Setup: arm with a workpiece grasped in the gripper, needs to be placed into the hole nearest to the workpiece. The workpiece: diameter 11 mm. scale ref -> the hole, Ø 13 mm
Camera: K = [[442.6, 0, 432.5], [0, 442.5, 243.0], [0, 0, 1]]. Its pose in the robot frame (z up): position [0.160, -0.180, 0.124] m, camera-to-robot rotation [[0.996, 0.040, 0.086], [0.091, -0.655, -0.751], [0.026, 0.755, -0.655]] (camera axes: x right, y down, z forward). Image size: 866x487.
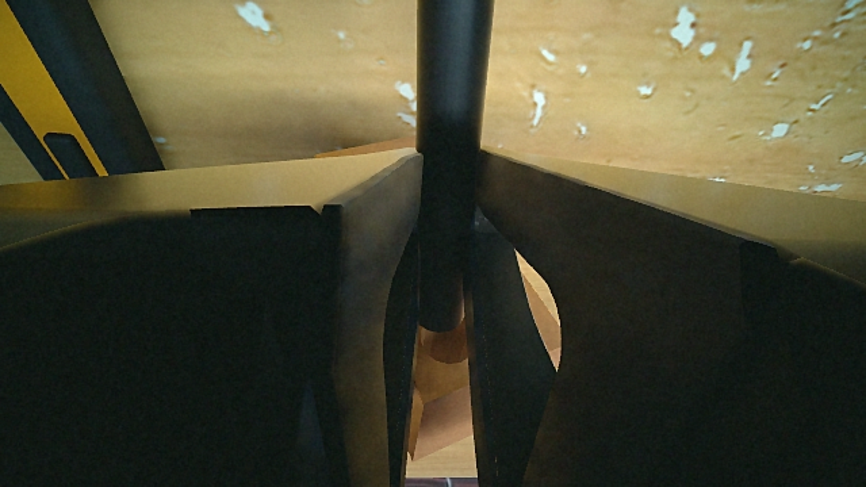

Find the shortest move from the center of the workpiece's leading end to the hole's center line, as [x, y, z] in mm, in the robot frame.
[2.8, 0.0, 2.0]
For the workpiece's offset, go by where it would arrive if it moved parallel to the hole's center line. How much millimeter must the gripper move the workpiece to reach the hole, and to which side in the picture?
3.1 mm to the right
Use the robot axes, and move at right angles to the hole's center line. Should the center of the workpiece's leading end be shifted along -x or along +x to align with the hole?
+x
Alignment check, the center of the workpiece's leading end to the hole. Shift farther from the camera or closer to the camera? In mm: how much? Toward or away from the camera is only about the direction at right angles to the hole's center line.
Closer, 1.3 mm
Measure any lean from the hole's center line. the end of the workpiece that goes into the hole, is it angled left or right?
right
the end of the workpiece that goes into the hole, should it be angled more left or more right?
left
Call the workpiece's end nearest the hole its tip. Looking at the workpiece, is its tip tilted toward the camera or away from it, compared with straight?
toward
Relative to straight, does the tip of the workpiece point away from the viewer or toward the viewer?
toward
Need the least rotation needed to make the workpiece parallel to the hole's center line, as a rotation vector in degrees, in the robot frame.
[13, 0, -3]
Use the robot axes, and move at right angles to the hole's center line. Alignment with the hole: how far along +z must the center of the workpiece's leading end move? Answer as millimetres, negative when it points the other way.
2.0
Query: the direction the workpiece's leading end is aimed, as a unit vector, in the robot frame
[0.05, -0.97, 0.23]
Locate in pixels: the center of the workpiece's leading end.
[438, 317]
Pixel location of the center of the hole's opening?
[448, 337]
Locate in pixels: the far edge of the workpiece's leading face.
[443, 301]
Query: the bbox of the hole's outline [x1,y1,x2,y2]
[420, 314, 476, 363]
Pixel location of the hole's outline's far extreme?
[453, 314]
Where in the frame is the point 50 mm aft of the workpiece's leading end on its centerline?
[450, 90]
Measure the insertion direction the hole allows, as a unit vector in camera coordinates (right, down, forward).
[-0.09, 0.65, 0.75]
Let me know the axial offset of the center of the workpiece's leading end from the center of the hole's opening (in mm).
5.4 mm
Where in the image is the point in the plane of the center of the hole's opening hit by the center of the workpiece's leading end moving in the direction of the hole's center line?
[436, 329]
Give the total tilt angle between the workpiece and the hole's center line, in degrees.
14°
